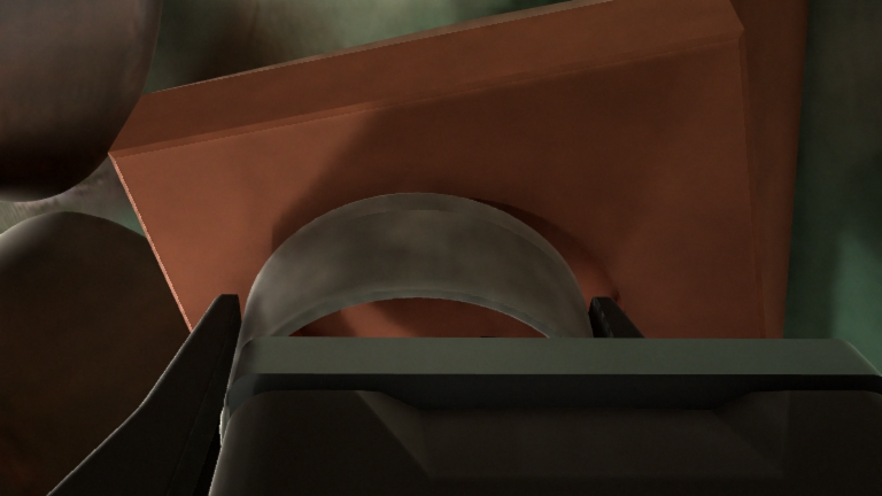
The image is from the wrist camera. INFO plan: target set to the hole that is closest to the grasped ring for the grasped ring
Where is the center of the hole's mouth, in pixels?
x=450, y=347
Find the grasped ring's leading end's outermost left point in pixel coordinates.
x=243, y=334
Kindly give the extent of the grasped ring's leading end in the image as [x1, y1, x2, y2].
[243, 190, 587, 463]
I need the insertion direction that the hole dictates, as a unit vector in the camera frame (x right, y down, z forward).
[0.03, -0.57, 0.82]
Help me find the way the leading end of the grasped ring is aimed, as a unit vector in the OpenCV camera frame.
[-0.02, -0.54, 0.84]
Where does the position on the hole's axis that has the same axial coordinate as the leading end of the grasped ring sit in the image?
x=449, y=368
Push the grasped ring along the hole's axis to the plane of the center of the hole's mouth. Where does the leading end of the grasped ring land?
x=418, y=317
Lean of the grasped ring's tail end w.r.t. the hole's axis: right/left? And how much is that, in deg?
right, 3°
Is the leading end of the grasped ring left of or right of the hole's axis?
left
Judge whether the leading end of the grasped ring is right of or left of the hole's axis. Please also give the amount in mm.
left, 5.8 mm
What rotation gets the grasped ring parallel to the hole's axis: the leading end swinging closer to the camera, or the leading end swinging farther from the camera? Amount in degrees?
closer, 2°
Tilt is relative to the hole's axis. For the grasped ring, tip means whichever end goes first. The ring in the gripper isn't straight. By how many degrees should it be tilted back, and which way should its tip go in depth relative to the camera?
2°, tip toward the camera
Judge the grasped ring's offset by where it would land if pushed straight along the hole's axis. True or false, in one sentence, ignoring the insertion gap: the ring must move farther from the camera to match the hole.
True, it must move farther from the camera.
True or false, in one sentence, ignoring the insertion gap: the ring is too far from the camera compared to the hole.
False, it is not too far from the camera.
